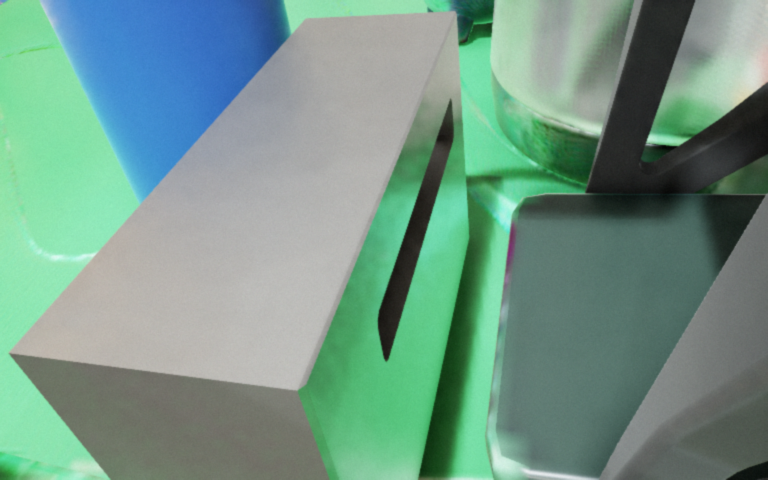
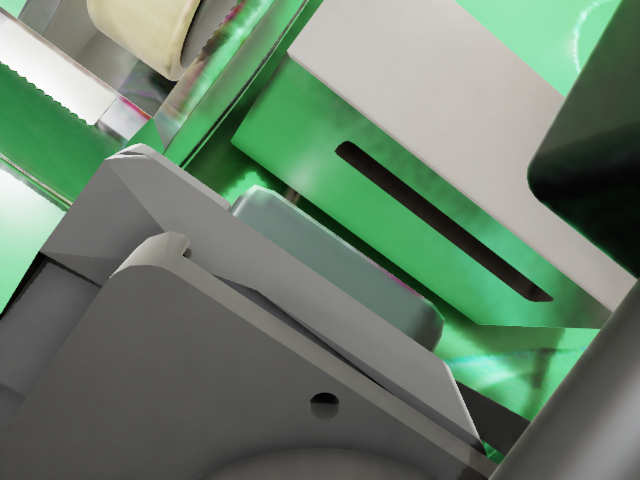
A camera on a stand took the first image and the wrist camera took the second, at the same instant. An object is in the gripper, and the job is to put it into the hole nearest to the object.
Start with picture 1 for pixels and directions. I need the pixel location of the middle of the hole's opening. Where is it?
(424, 205)
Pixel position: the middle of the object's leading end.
(501, 313)
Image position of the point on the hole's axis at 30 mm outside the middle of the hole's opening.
(559, 210)
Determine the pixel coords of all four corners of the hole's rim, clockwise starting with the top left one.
(451, 94), (454, 136), (385, 368), (375, 319)
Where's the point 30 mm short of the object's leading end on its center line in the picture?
(649, 322)
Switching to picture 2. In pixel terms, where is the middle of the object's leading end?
(353, 250)
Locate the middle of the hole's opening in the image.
(446, 227)
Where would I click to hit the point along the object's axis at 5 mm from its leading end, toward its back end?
(345, 263)
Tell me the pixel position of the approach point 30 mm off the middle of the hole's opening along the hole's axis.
(399, 308)
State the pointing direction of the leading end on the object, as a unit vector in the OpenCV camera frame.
[0.50, -0.81, 0.30]
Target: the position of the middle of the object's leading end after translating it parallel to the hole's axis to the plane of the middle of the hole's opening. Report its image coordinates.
(381, 203)
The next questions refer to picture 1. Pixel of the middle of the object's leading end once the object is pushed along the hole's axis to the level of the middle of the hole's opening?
(416, 306)
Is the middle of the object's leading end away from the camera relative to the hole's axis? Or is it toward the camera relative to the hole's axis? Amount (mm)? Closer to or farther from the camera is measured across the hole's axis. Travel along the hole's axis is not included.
toward, 2 mm
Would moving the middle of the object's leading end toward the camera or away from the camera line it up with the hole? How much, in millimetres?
away, 2 mm
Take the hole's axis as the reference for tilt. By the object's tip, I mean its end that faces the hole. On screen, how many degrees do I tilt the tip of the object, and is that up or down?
2°, up
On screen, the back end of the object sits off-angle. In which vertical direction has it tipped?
Up
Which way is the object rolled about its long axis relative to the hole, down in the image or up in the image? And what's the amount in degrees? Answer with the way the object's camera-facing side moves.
down, 1°
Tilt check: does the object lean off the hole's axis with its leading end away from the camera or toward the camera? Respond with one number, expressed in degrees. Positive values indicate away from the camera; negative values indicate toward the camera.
+1
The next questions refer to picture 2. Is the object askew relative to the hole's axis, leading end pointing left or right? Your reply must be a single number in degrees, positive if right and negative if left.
-1
